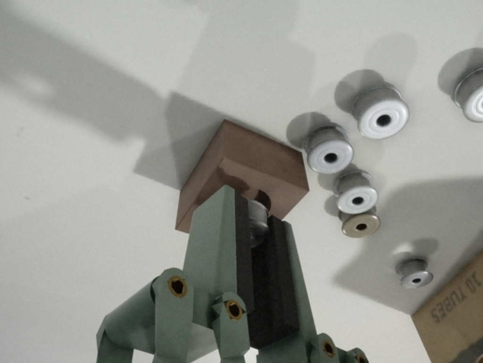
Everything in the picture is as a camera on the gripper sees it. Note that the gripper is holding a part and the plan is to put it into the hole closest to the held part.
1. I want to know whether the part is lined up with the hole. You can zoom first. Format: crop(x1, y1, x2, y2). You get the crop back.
crop(200, 170, 310, 280)
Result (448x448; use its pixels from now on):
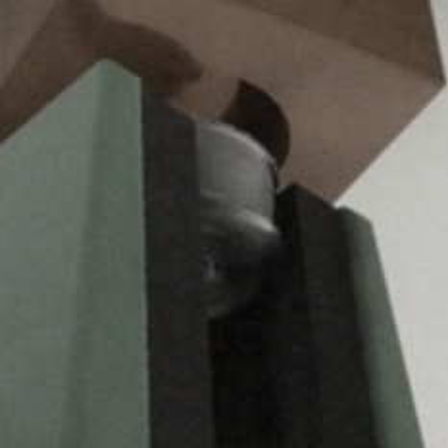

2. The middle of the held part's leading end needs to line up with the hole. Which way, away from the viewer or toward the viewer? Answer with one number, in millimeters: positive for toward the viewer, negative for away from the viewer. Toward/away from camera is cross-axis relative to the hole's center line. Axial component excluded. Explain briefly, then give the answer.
Leading end at (177, 180), hole at (183, 144)
Gap along the axis ≈ 8.5 mm
Pushed straight in, it lands at (175, 123)
Its miss has a component of 21.1 px toward the viewer
Scale that way ≈ 5.93 px/mm
Offset = 21.1 / 5.93 = 3.6 mm
Final answer: -3.6
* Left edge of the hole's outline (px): (76, 147)
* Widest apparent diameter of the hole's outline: 215 px
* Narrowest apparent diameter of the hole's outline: 144 px
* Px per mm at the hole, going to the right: 8.7
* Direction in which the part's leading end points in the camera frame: [-0.02, -0.70, 0.71]
